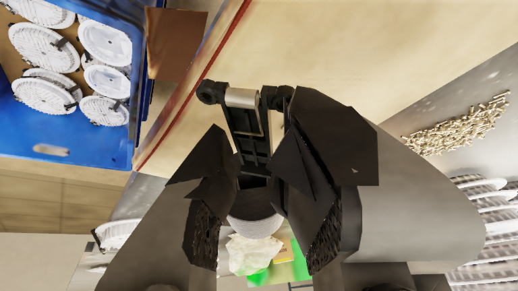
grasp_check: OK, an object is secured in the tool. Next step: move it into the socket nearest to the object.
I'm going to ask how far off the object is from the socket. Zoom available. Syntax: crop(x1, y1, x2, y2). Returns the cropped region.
crop(200, 90, 330, 220)
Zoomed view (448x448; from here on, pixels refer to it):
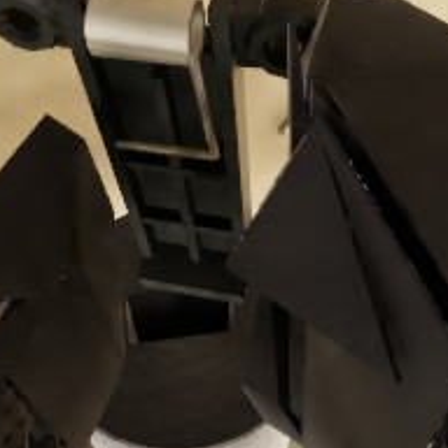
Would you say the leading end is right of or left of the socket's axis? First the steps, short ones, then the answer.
Leading end at (198, 273), socket at (180, 311)
Gap along the axis ≈ 11.8 mm
Pushed straight in, it lands at (200, 309)
Its miss has a component of 20.6 px right
Scale that way ≈ 6.47 px/mm
Offset = 20.6 / 6.47 = 3.2 mm
So: right
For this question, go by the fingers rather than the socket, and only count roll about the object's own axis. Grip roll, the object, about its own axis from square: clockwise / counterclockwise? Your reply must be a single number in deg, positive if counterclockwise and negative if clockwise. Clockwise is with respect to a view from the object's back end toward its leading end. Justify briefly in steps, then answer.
Across its leading end, its midline runs from (148, 264) to (250, 282)
Square in the fingers, that would run from (146, 277) to (251, 269)
So it's rolled about 15° clockwise
So: -15
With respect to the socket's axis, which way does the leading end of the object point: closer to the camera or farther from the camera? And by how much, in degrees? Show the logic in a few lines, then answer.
If it were straight, the object would be seen about 28° from end-on
It's seen about 28° from end-on
Its back end leans 28 - 28 = 0°
So: 0 degrees
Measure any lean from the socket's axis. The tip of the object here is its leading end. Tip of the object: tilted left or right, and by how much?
Right by 4°
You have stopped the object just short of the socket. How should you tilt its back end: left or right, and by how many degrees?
Right, 4°
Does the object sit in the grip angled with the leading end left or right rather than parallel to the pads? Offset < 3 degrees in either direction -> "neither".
neither
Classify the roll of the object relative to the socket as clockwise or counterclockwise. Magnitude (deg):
clockwise, 21 degrees
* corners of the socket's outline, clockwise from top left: (125, 294), (229, 281), (237, 330), (128, 344)
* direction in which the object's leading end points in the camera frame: [0.09, 0.56, 0.82]
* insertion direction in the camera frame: [0.03, 0.58, 0.81]
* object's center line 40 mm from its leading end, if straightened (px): (183, 66)
